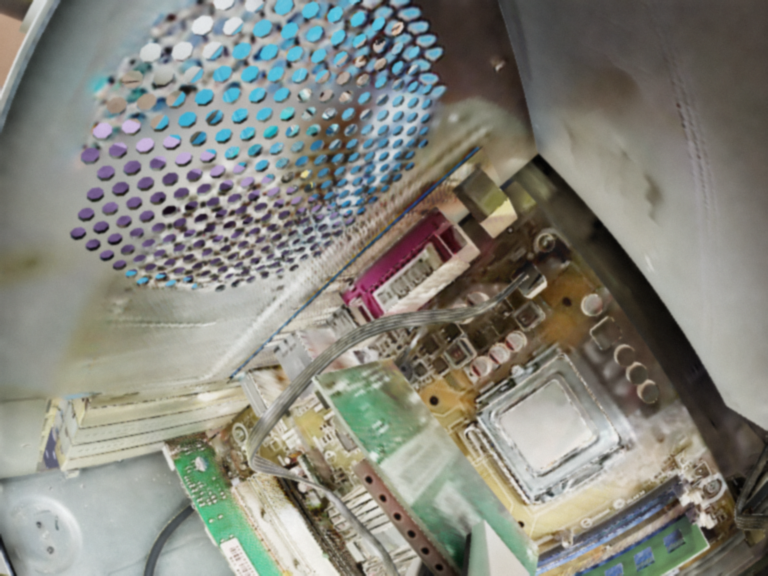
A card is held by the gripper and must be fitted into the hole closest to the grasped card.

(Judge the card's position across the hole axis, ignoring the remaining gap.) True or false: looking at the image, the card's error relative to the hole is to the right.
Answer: True
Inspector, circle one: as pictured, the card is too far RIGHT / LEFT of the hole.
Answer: Right
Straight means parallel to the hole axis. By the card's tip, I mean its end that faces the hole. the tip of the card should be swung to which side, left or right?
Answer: right
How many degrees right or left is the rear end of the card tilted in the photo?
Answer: 3° right.
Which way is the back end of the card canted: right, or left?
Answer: It's canted right.
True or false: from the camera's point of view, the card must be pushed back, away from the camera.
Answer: False
